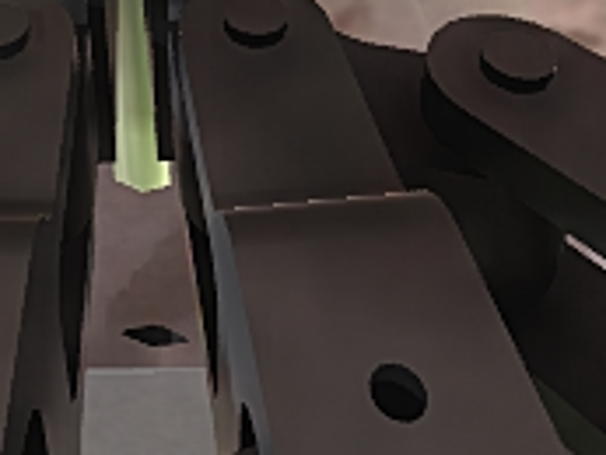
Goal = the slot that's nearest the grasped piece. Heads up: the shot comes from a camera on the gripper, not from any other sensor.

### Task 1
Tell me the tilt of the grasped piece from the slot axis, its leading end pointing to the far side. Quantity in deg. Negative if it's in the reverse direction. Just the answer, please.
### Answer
0
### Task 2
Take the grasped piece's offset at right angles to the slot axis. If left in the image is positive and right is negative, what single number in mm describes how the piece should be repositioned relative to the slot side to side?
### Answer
+2.2 mm
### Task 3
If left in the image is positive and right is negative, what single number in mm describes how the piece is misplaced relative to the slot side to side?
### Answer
-2.2 mm
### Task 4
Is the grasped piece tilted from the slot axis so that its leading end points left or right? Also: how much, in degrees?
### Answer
1° right
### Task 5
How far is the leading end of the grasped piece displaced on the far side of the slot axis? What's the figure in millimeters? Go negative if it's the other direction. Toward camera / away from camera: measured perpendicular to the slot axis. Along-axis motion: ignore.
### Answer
+0.2
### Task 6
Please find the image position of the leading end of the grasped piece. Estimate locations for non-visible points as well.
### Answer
(147, 192)
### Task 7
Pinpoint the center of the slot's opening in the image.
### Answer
(154, 335)
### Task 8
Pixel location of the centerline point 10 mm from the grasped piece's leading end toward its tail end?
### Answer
(136, 132)
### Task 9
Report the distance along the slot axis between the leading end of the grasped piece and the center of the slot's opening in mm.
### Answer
24.9 mm
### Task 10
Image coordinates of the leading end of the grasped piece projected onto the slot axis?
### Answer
(132, 195)
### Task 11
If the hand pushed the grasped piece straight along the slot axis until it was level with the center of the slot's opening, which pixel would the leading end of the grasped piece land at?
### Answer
(168, 331)
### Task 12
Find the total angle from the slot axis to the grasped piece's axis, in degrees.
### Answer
1
